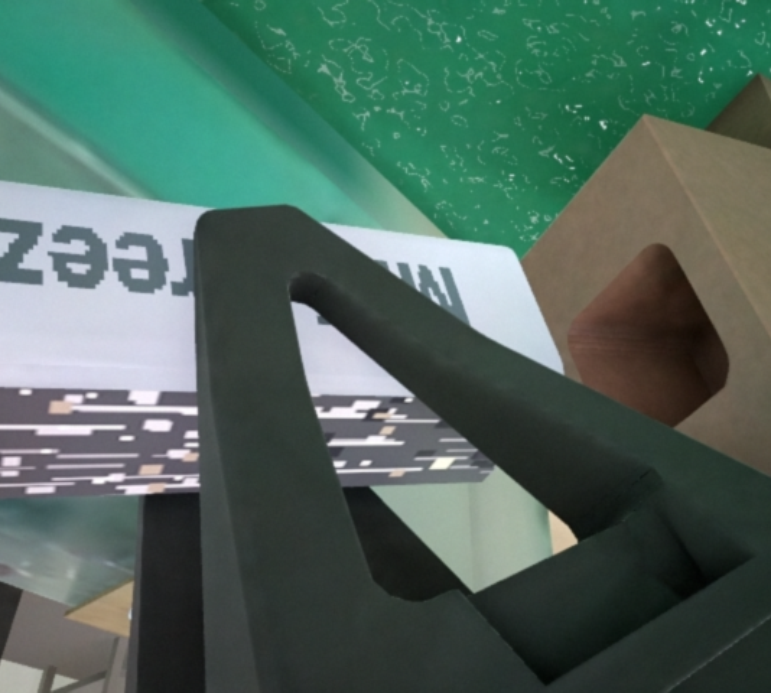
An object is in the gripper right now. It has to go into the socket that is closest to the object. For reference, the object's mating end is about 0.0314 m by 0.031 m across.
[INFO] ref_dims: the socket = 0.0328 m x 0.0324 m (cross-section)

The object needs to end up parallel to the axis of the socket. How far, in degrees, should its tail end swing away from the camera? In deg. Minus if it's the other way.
-4
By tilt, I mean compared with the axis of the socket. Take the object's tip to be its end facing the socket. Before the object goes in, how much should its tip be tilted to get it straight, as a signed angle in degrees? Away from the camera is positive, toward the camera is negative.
+4°
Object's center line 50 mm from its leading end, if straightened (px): x=194, y=353
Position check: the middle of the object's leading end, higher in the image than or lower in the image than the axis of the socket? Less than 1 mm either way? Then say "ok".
Lower
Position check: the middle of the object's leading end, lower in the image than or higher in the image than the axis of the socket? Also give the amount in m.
Lower, 0.0039 m
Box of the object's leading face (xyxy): [429, 234, 574, 494]
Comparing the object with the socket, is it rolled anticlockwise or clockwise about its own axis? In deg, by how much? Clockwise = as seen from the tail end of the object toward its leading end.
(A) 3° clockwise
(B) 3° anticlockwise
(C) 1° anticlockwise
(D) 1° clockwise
B
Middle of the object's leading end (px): x=492, y=366
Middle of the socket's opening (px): x=640, y=351
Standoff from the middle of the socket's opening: 0.0353 m
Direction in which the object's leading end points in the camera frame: [0.87, 0.05, 0.49]
